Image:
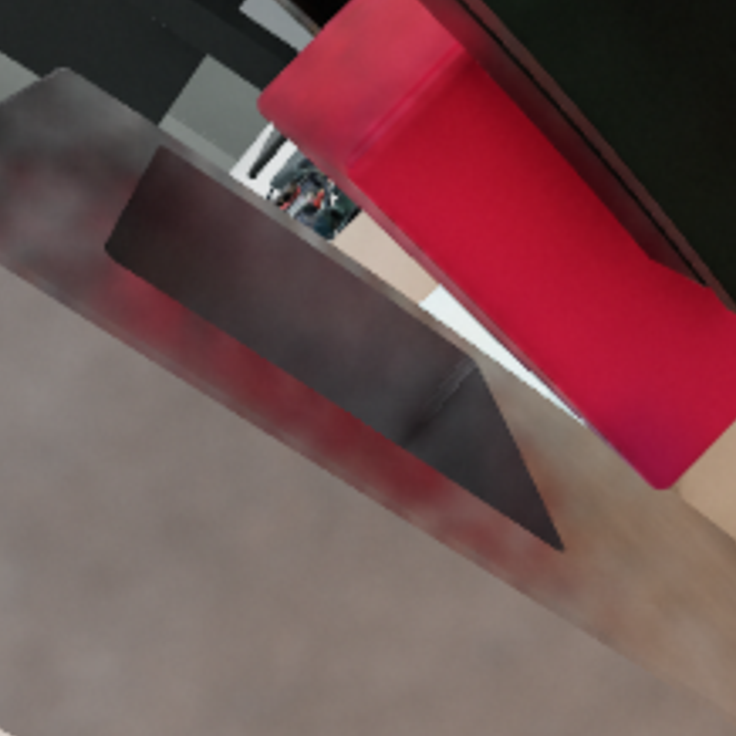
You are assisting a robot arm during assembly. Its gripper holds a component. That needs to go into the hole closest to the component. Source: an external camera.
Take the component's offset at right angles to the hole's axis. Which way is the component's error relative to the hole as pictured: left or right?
Right
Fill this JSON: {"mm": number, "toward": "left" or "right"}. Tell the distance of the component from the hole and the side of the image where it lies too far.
{"mm": 6.7, "toward": "right"}
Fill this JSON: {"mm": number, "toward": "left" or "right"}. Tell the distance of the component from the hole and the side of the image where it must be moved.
{"mm": 6.7, "toward": "left"}
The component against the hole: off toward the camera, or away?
away
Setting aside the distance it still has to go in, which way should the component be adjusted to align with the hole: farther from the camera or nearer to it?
Nearer
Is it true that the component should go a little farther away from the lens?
No
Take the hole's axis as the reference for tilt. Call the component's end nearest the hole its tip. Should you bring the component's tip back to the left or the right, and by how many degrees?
The right, 5.7°
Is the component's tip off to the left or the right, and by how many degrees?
The left, 5.7°
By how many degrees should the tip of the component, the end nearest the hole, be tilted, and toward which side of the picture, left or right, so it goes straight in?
5.7° to the right
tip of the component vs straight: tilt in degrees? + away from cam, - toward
-9.8°
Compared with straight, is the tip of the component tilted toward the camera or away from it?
The tip is tilted 9.8° toward the camera.
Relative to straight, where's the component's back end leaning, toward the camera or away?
It's leaning away from the camera.
